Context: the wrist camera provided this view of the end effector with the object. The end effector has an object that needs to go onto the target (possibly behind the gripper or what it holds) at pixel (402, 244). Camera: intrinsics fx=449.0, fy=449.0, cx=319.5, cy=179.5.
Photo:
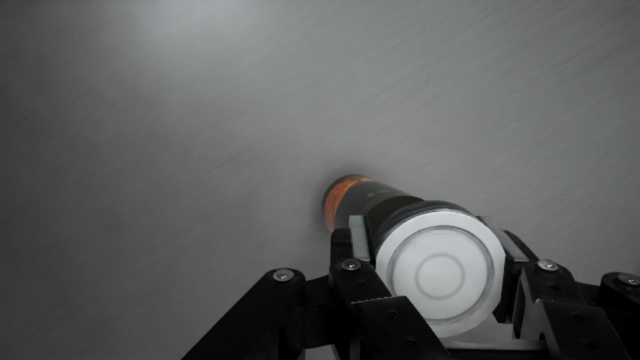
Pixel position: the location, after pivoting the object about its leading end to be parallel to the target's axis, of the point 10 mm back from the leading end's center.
(442, 269)

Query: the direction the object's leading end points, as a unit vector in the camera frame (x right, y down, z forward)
[0.00, -0.22, 0.98]

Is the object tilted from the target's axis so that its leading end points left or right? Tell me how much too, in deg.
right, 9 degrees

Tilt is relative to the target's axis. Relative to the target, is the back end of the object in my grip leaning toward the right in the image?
No

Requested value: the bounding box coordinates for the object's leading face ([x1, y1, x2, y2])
[368, 200, 492, 316]

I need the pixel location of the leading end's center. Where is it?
(429, 260)

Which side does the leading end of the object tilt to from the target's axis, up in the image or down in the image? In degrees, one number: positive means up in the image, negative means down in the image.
6

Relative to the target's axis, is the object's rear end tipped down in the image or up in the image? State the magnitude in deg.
down, 6 degrees

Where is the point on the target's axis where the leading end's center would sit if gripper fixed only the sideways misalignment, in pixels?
(440, 273)

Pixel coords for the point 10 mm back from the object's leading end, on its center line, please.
(437, 273)

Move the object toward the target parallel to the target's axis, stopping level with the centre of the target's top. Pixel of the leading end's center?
(394, 233)

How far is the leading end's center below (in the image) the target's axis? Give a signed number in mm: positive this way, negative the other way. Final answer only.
-4.7

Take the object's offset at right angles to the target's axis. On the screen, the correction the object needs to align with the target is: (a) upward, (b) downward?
(b) downward

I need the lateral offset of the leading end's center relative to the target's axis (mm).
6.0 mm
